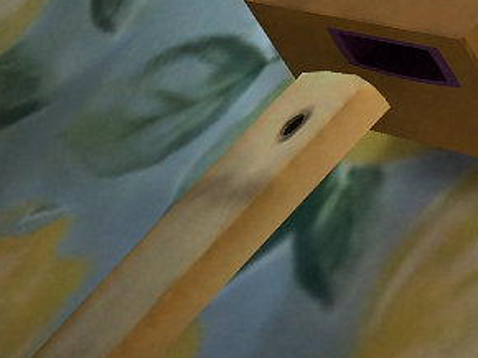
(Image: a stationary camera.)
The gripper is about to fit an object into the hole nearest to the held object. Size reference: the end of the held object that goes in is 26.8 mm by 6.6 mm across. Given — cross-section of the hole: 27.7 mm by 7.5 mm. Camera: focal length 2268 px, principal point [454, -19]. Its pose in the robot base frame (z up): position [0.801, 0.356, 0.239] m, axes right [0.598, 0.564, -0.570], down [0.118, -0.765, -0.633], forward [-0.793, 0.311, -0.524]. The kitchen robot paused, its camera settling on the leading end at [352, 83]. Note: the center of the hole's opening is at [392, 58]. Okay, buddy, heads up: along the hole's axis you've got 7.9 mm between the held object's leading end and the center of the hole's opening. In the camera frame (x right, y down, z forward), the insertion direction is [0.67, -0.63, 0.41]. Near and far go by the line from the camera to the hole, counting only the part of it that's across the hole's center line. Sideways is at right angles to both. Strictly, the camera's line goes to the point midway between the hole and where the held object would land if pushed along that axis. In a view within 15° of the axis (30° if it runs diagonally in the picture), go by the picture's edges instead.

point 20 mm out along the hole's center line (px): [310, 135]
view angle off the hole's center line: 68°
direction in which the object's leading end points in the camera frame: [0.65, -0.68, 0.34]
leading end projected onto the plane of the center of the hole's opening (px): [384, 53]
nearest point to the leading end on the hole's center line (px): [360, 88]

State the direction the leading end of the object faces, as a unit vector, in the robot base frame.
[0.04, 0.99, -0.11]

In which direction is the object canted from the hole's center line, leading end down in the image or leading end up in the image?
up

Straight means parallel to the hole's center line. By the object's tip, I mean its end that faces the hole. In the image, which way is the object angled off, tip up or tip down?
Tip up

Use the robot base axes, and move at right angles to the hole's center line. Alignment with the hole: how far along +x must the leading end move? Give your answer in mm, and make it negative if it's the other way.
2

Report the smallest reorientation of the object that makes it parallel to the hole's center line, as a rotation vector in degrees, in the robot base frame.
[-5, 0, 2]

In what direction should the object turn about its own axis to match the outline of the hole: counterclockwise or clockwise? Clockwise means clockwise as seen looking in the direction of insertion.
clockwise

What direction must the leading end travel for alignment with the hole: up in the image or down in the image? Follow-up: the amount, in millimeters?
down, 2 mm

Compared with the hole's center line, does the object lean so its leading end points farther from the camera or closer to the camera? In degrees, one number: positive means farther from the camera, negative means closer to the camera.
-4

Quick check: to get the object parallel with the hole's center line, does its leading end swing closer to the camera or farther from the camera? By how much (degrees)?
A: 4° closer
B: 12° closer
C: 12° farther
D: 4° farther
D

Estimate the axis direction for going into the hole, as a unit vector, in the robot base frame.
[0.00, 0.98, -0.20]
